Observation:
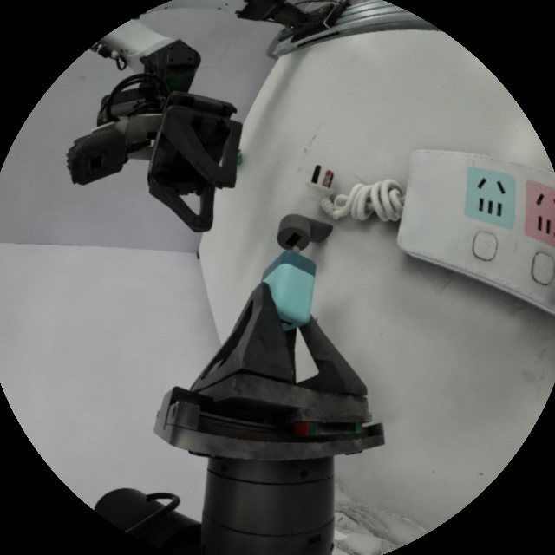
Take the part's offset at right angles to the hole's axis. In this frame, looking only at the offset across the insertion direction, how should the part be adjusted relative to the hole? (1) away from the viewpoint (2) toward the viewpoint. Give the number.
1
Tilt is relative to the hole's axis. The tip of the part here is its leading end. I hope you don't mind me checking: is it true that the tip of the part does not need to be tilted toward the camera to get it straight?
Yes
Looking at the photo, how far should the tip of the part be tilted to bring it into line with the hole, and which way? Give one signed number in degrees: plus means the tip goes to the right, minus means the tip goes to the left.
-4.9°
